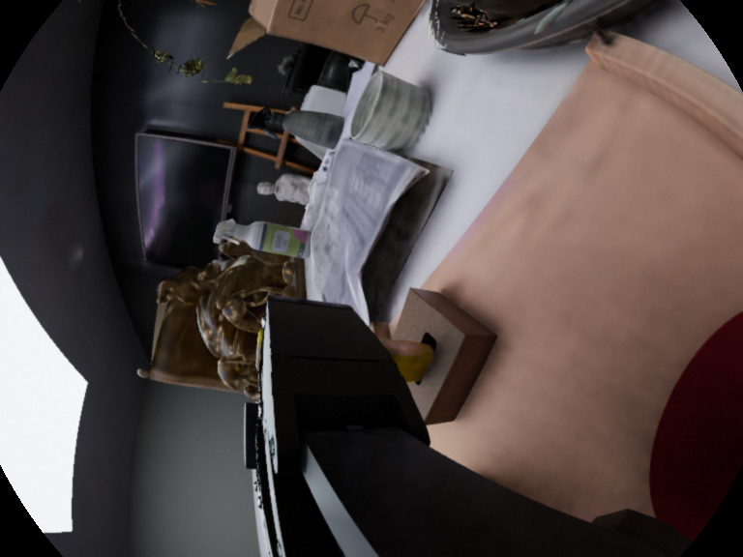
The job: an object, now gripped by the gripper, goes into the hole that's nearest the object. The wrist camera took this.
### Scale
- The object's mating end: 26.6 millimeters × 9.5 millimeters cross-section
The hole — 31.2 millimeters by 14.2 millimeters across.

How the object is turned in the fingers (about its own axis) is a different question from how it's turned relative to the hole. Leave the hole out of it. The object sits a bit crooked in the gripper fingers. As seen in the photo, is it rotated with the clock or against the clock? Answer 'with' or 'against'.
with

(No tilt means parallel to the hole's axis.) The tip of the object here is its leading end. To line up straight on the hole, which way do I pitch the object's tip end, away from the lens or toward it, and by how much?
Away from the lens, 3°

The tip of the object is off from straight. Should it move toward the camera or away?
away

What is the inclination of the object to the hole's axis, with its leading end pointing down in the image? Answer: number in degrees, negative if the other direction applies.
0

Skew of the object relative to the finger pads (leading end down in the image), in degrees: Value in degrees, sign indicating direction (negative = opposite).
-1

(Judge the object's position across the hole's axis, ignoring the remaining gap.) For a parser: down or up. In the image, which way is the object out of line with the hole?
down

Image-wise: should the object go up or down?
Up

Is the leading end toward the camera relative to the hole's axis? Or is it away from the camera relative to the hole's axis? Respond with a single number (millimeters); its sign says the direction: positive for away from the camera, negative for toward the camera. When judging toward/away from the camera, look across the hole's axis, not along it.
-5

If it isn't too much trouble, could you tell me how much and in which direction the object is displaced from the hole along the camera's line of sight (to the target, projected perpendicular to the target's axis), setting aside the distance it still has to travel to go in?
5 mm toward the camera

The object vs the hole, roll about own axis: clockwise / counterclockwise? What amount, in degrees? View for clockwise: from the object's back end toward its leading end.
clockwise, 7 degrees

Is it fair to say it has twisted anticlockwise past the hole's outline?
No
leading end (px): [425, 363]
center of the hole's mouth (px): [422, 359]
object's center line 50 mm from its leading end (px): [340, 361]
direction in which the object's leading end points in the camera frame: [0.93, 0.13, 0.35]
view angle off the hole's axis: 55 degrees
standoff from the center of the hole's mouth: 1 mm
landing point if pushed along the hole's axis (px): [427, 363]
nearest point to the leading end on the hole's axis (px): [421, 359]
